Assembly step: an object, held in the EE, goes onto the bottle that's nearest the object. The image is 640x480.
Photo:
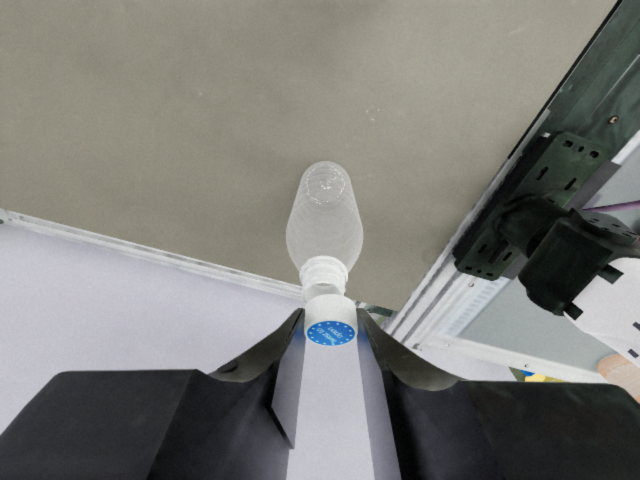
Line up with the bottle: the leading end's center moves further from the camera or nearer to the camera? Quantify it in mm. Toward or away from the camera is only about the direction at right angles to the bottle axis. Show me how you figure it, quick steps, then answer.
Leading end at (330, 309), bottle at (323, 297)
Gap along the axis ≈ 4.7 mm
Pushed straight on, it lands at (330, 303)
Its miss has a component of 6.4 px further from the camera
Scale that way ≈ 1.21 px/mm
Offset = 6.4 / 1.21 = 5.3 mm
So: 5.3 mm nearer
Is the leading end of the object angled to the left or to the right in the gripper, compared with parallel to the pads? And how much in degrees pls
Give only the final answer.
0°
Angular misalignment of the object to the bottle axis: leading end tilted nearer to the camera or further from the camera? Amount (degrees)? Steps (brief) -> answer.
If it were straight, the object would be seen about 47° from end-on
It's seen about 56° from end-on
Its back end leans 56 - 47 = 9° further from the camera, so its leading end points nearer to the camera
So: 9° nearer
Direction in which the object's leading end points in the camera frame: [0.02, -0.65, 0.76]
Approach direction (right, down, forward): [0.03, -0.52, 0.85]
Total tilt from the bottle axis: 9°
